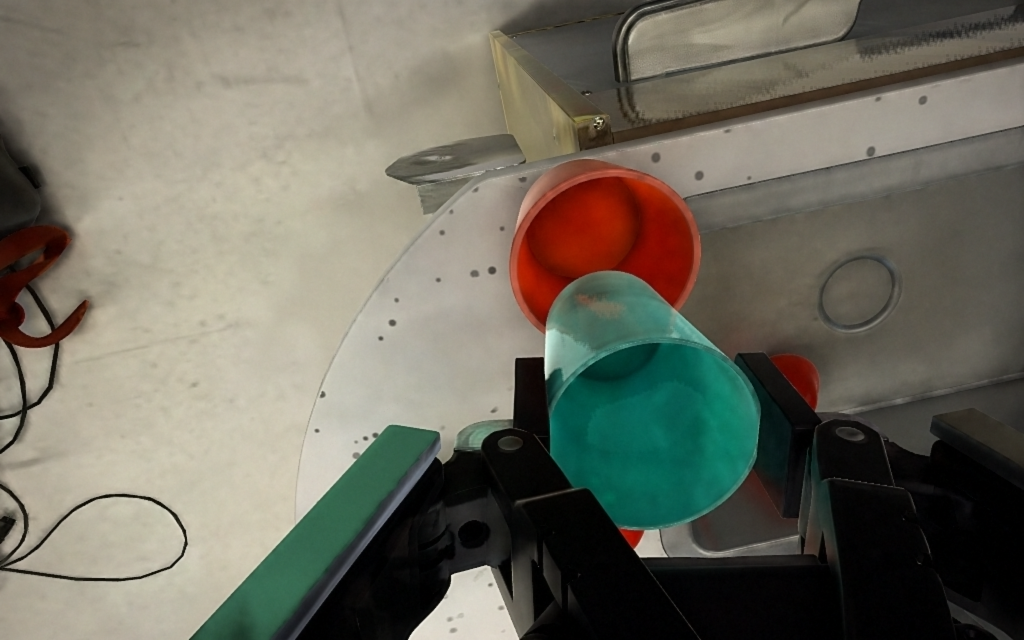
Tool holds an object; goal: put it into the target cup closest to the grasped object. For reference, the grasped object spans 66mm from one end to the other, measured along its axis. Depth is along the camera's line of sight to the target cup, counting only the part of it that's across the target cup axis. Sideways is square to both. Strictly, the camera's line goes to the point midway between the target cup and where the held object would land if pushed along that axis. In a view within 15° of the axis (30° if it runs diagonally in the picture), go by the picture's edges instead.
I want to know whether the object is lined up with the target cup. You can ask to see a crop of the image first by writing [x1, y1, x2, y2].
[360, 40, 920, 600]
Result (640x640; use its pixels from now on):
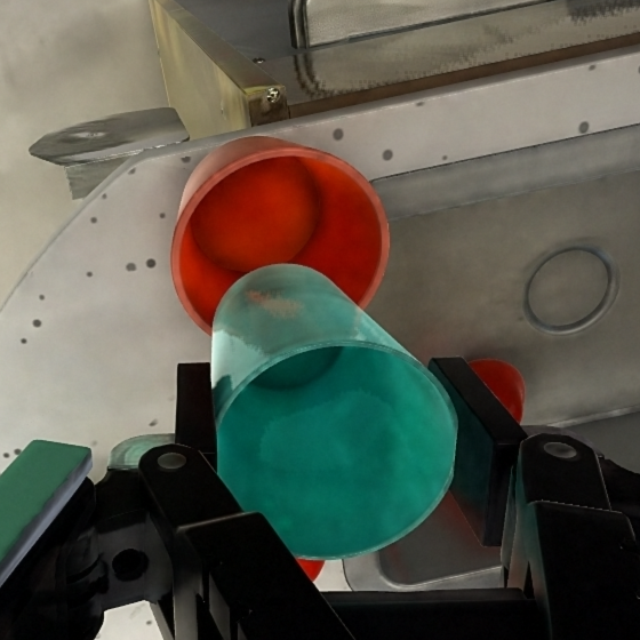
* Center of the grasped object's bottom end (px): [280, 327]
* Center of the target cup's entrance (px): [281, 257]
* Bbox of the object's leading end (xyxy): [212, 262, 349, 389]
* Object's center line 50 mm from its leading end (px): [317, 417]
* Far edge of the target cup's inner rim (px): [321, 336]
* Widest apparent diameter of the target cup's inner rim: 207 px
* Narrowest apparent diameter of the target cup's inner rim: 185 px
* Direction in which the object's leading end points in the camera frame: [-0.03, -0.37, 0.93]
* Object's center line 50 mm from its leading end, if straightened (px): [330, 433]
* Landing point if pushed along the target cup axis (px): [277, 320]
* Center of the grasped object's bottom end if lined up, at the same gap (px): [285, 263]

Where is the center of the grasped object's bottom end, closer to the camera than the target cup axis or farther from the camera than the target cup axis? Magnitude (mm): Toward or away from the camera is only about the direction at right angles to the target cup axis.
Farther, 16 mm

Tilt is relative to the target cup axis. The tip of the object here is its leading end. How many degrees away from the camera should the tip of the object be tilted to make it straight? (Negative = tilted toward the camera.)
-6°

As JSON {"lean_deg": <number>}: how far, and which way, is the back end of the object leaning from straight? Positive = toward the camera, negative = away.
{"lean_deg": 6}

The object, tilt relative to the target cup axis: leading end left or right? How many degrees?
Right, 1°
